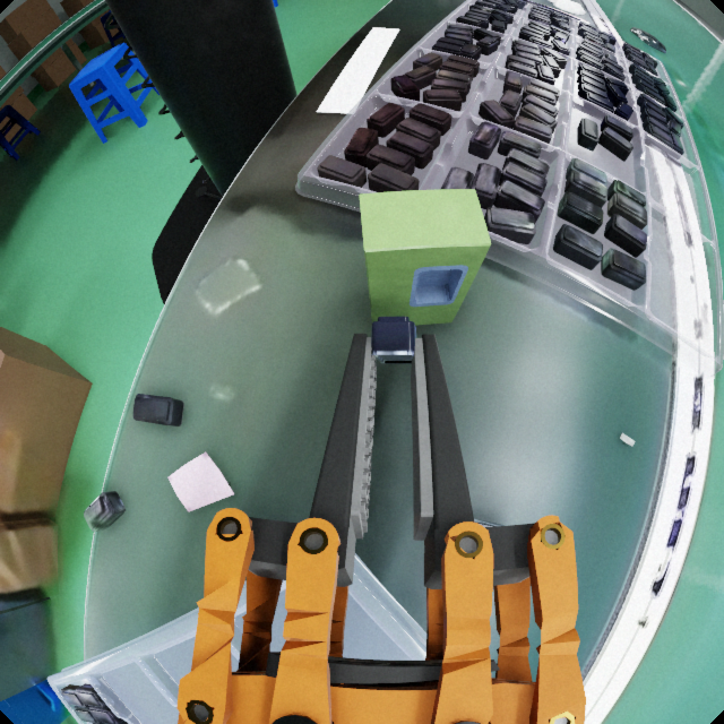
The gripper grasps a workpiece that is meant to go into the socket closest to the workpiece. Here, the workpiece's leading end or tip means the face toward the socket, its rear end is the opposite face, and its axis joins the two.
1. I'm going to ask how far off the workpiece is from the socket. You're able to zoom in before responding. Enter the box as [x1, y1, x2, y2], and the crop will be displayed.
[310, 190, 530, 410]
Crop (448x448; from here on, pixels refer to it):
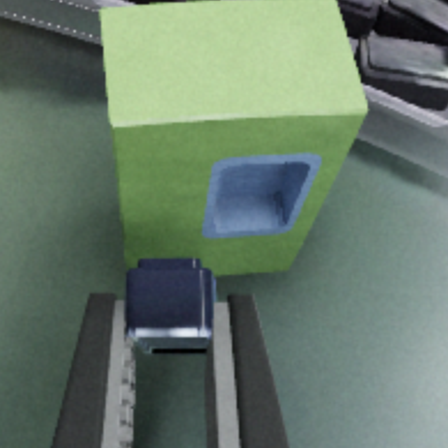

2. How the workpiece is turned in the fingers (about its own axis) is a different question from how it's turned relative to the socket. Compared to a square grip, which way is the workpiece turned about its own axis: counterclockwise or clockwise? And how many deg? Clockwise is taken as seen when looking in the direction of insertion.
Counterclockwise, 6°

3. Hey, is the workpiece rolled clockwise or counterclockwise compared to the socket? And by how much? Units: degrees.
Counterclockwise, 7°

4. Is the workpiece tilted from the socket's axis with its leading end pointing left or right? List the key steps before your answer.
Leading end at (175, 273)
10 mm back along its center line: (174, 328)
If it were straight, that would be at (180, 327)
The difference has a component of 6.6 px left
At about 5.64 px/mm, that's 6.6 / 5.64 = 1.2 mm
Its rear end leans asin(1.2 / 10) = 7° that way, so its leading end points right
=> Right

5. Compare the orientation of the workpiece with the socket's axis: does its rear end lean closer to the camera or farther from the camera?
Farther

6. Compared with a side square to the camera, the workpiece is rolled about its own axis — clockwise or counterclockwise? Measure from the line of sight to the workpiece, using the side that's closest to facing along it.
Counterclockwise

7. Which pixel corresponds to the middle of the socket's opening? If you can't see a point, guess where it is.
(256, 200)

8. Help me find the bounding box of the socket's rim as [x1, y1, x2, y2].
[209, 161, 313, 233]

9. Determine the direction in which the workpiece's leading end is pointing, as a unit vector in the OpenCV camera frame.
[0.02, -0.99, 0.11]

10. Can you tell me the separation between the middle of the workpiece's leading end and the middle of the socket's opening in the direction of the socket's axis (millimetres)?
13.2 mm

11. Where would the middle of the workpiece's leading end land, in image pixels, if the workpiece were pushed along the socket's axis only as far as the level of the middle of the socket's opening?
(167, 207)

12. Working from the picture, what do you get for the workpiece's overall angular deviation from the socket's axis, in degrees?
9°
